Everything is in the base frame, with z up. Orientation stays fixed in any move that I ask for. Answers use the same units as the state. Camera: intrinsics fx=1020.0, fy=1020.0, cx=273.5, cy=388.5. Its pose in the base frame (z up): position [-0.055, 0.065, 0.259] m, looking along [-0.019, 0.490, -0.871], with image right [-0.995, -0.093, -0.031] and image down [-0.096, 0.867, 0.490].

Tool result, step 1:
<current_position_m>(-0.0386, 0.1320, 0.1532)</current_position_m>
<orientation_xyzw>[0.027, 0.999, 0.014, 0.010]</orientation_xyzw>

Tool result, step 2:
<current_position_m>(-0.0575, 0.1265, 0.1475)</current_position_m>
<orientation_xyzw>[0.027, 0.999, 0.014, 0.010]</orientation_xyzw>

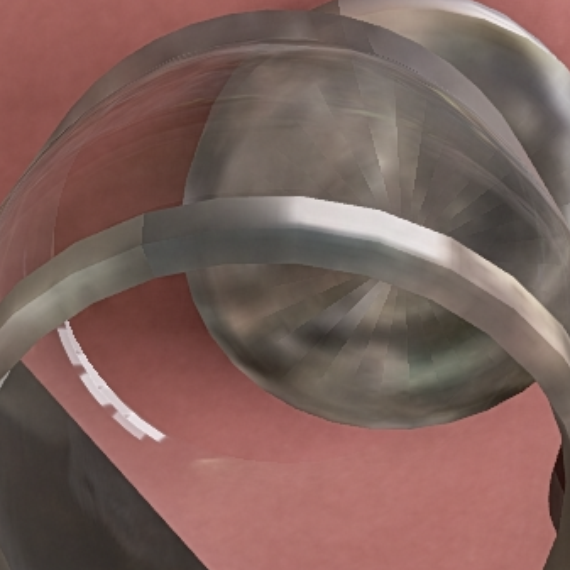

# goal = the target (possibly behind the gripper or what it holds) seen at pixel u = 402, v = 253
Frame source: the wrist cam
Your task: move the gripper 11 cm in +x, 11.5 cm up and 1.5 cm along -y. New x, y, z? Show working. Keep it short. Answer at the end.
Now at (-0.0575, 0.1265, 0.1475)
Move by (0.1100, -0.0150, 0.1150)
x: -0.0575 + 0.1100 = 0.0525
y: 0.1265 - 0.0150 = 0.1115
z: 0.1475 + 0.1150 = 0.2625
=> (0.0525, 0.1115, 0.2625)

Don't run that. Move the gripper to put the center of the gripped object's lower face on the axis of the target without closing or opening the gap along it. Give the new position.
(-0.0754, 0.1241, 0.1475)

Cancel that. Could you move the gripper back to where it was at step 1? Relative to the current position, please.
(0.0189, 0.0055, 0.0057)
